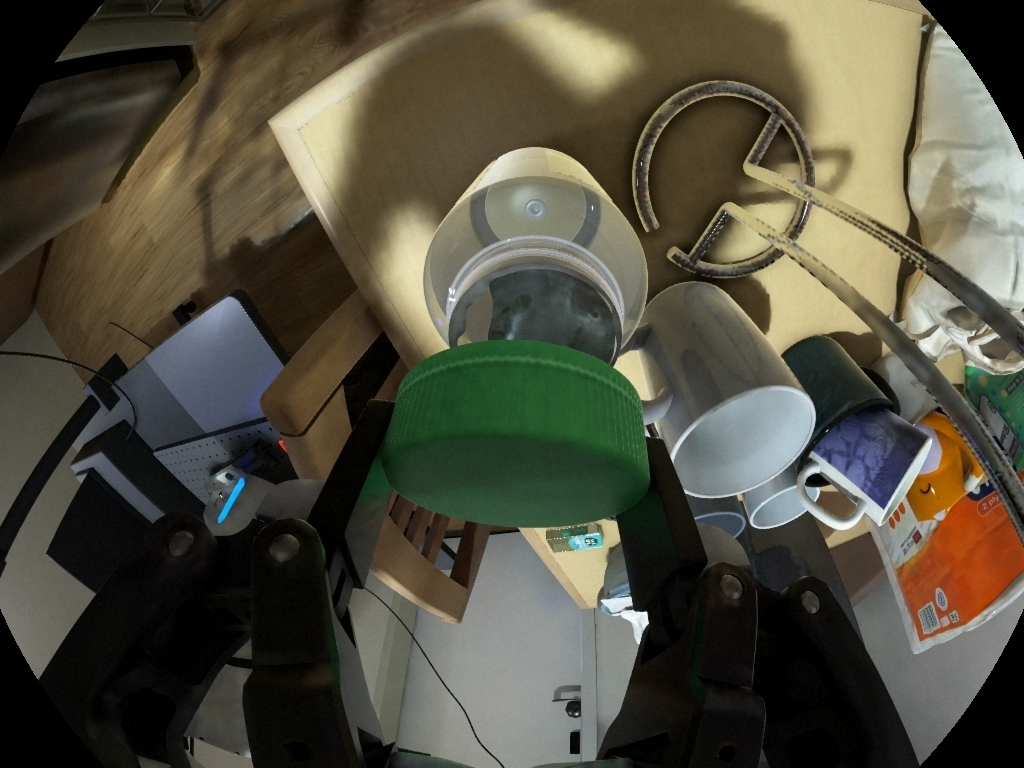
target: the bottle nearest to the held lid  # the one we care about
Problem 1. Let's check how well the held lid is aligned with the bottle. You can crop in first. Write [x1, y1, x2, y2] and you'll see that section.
[340, 190, 700, 550]
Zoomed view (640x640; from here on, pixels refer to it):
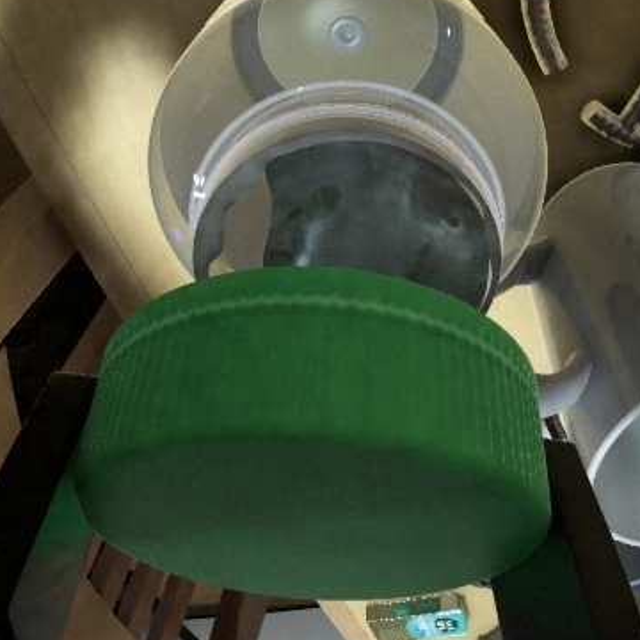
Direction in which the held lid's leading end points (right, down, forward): [0.07, -0.81, 0.58]
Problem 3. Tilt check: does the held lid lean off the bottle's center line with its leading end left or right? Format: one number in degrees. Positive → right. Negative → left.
+1
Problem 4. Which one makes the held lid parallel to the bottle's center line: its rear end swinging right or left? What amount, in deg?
1° right
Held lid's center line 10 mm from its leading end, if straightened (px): x=314, y=468
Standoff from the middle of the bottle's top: 23.3 mm
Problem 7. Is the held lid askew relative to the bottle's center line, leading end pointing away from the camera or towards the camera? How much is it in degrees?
14° towards
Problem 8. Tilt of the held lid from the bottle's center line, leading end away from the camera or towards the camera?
Towards
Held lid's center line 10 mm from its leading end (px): x=313, y=478
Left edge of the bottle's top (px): x=190, y=268
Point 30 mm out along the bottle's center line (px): x=344, y=412
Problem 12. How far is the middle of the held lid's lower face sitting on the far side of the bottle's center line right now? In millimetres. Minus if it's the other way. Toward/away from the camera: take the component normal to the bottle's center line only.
+6.8
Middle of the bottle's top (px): x=346, y=273
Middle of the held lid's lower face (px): x=317, y=411
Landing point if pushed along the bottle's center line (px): x=323, y=307
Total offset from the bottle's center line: 7.6 mm
